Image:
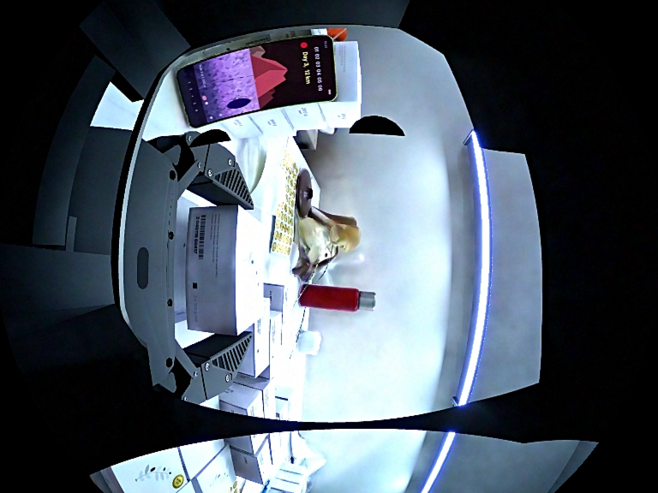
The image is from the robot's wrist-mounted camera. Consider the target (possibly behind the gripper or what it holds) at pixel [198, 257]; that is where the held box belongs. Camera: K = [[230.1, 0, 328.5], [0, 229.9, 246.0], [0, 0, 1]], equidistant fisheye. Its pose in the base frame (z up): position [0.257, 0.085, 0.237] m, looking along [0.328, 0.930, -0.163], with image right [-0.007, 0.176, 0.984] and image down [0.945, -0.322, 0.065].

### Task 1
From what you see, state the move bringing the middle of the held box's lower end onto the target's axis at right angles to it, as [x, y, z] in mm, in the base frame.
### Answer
[-9.4, 3.5, 0.0]
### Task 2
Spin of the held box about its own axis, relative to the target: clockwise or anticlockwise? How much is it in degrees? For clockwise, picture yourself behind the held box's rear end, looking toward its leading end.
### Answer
anticlockwise, 4°
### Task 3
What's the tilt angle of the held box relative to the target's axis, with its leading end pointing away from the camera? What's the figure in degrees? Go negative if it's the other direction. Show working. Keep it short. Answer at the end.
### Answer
If it were straight, the held box would be seen about 51° from end-on
It's seen about 62° from end-on
Its rear end leans 62 - 51 = 11° further from the camera, so its leading end points nearer to the camera
Final answer: -11
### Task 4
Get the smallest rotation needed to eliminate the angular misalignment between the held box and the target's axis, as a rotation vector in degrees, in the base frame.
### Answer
[12, 0, 0]
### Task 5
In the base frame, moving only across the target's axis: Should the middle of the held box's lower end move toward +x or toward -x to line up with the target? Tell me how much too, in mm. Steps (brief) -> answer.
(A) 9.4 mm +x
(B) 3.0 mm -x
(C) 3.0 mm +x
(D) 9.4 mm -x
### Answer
Move toward the bottom of the picture ≈ -10.0 mm, along [0.89, -0.46, 0.00]
Move further from the camera ≈ -1.1 mm, along [0.46, 0.89, 0.00]
x: -10.0 × 0.89 + -1.1 × 0.46 = -9.4 mm
Final answer: D
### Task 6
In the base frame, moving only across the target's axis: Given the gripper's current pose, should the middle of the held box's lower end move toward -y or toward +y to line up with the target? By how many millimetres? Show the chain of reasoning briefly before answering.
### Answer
Move toward the bottom of the picture ≈ -10.0 mm, along [0.89, -0.46, 0.00]
Move further from the camera ≈ -1.1 mm, along [0.46, 0.89, 0.00]
y: -10.0 × -0.46 + -1.1 × 0.89 = 3.6 mm
Final answer: +y, 3.6 mm
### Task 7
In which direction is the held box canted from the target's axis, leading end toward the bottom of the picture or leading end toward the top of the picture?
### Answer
down
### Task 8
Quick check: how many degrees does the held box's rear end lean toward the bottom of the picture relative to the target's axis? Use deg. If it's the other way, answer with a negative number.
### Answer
-5
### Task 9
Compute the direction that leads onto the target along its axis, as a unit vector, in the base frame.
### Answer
[0.00, 0.00, -1.00]
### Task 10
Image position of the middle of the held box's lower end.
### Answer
(208, 269)
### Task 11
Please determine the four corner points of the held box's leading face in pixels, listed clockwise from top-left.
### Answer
(189, 207), (227, 226), (226, 312), (187, 329)
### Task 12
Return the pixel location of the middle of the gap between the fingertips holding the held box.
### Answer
(247, 270)
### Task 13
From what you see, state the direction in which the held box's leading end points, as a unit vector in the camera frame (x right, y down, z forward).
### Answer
[-1.00, 0.00, -0.04]
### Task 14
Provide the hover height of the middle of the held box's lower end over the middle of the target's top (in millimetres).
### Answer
14.5 mm
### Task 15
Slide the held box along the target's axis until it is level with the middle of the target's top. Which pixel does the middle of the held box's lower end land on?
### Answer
(198, 267)
